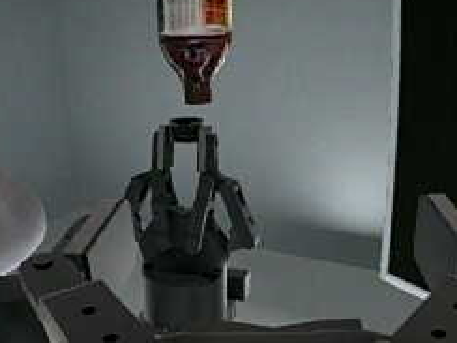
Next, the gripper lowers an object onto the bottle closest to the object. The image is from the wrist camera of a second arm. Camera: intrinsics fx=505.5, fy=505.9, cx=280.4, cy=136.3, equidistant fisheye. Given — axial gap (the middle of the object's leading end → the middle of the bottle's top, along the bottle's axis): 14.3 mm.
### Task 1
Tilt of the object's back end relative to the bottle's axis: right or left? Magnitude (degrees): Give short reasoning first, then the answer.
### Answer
Leading end at (185, 120)
10 mm back along its center line: (186, 131)
If it were straight, that would be at (186, 131)
The difference has a component of 0.2 px left
At about 1.16 px/mm, that's 0.2 / 1.16 = 0.2 mm
Its back end leans asin(0.2 / 10) = 1° that way, so its leading end points right
=> Left, 1°
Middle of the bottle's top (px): (198, 102)
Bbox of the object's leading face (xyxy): [168, 116, 203, 124]
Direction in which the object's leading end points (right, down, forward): [0.00, -0.97, -0.25]
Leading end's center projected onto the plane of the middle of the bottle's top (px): (185, 103)
